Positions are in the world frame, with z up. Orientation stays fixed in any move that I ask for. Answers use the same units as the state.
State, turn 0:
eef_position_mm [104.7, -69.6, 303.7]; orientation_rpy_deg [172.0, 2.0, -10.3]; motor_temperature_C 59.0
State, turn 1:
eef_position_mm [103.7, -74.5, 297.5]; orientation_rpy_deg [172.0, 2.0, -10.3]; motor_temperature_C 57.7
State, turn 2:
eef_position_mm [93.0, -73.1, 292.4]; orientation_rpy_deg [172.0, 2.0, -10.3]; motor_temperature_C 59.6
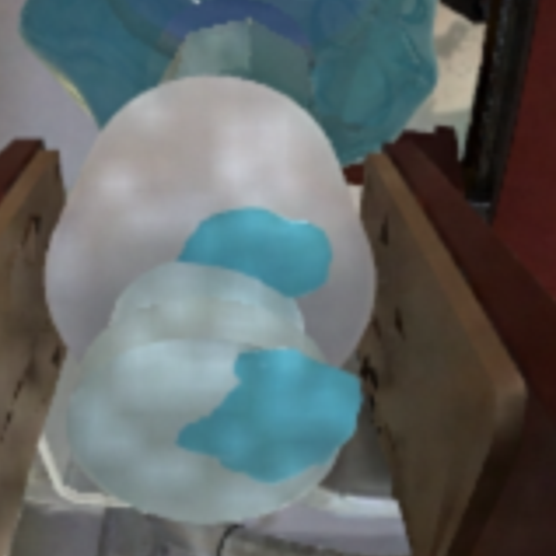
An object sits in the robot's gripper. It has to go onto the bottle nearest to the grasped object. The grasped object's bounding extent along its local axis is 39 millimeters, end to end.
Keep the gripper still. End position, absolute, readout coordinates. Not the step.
[93.0, -73.1, 292.4]
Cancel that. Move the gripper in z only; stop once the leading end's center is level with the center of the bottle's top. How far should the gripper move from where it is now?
[0.0, 0.0, -11.9]
